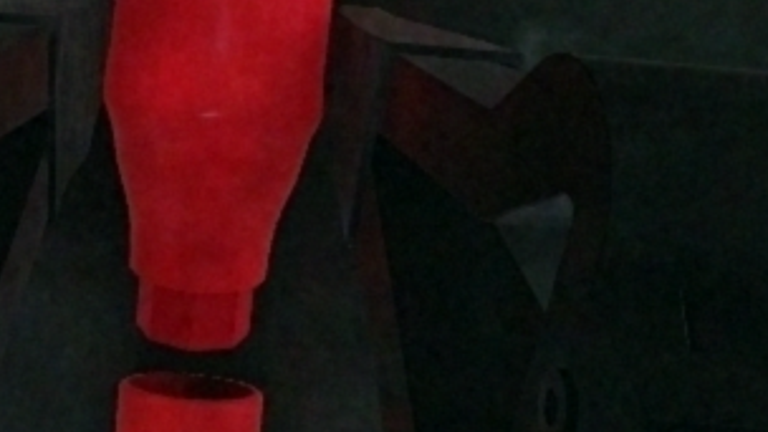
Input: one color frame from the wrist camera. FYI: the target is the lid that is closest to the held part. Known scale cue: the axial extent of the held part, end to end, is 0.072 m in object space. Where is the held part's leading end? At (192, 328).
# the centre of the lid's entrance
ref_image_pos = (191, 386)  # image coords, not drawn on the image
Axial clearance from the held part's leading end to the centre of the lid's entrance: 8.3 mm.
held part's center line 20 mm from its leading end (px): (205, 192)
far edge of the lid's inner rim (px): (192, 374)
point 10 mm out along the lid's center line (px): (197, 316)
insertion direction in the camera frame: [-0.08, 1.00, 0.03]
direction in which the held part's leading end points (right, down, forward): [-0.08, 0.95, 0.29]
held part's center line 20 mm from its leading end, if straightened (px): (203, 187)
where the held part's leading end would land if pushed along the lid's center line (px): (187, 386)

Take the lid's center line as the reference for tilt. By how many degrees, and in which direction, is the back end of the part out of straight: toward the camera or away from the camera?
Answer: 15°, toward the camera

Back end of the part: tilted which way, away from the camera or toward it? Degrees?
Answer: Toward the camera, 15°

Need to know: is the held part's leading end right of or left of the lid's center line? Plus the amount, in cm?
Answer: 0.05 cm left
